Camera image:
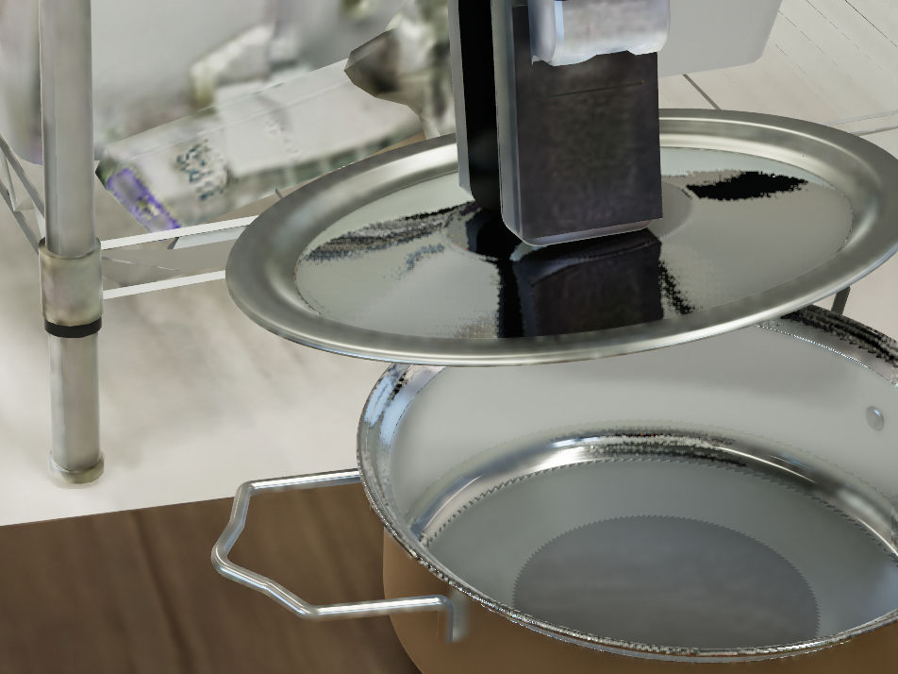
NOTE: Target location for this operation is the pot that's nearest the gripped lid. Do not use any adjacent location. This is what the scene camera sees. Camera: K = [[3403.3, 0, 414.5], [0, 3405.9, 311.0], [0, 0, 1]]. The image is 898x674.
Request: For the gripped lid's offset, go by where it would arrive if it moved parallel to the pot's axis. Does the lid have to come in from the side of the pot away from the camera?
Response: No
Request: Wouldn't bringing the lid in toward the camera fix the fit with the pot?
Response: No
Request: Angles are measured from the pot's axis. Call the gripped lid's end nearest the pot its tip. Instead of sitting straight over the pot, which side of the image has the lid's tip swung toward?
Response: Right
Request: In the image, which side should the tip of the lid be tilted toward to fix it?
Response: Left
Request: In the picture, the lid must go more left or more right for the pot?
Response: More right
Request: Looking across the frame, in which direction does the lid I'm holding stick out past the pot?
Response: To the left.
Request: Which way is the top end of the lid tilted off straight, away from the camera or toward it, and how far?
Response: Away from the camera, 11 degrees
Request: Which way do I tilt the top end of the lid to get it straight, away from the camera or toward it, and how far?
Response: Toward the camera, 11 degrees
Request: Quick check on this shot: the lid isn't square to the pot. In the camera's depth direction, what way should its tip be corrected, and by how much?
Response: Away from the camera, 11°
